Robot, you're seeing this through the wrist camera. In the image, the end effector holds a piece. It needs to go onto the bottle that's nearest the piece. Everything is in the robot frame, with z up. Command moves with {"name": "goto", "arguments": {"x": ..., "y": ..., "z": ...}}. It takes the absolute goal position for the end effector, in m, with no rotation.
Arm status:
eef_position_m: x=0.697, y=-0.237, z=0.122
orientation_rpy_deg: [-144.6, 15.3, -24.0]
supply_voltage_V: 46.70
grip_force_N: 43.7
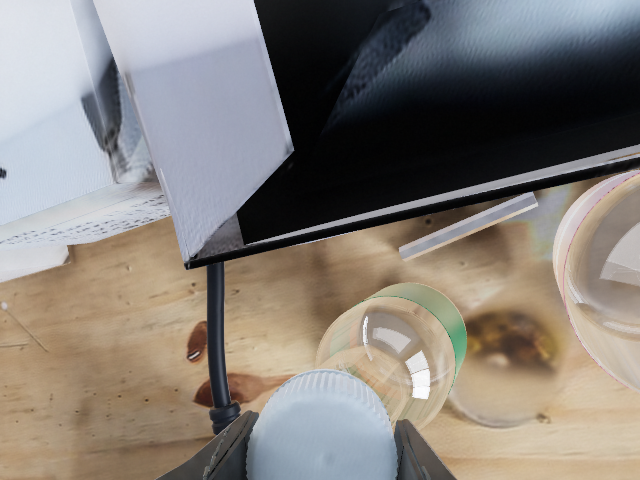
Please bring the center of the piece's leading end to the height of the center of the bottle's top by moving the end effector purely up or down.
{"name": "goto", "arguments": {"x": 0.697, "y": -0.237, "z": 0.105}}
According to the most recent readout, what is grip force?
43.7 N
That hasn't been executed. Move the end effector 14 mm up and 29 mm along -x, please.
{"name": "goto", "arguments": {"x": 0.668, "y": -0.237, "z": 0.136}}
